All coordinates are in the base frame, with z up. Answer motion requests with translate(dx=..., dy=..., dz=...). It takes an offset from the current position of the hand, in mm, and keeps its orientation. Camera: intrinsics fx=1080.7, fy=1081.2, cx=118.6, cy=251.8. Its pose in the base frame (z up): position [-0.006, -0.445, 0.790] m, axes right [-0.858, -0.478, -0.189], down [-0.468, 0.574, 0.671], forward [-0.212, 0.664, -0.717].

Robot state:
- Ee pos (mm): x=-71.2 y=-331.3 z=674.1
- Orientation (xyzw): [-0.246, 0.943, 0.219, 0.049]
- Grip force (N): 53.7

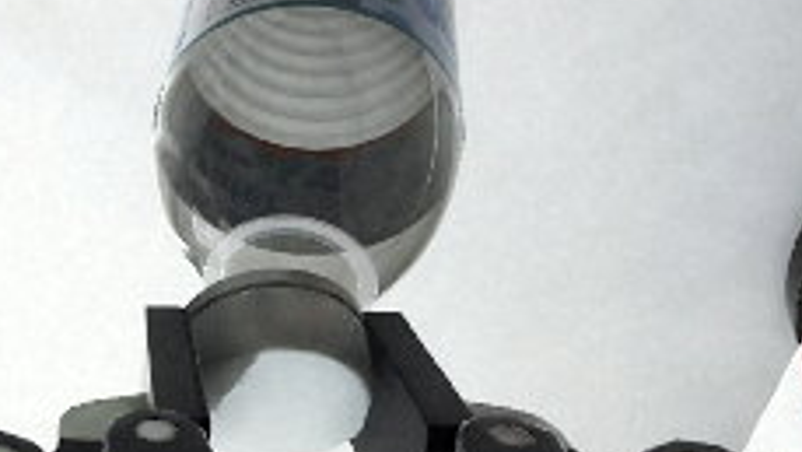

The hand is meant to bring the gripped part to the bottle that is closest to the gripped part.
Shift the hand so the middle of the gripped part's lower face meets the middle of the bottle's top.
translate(dx=-9.6, dy=11.7, dz=-27.1)
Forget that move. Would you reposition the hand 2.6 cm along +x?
translate(dx=26.0, dy=0.0, dz=0.0)
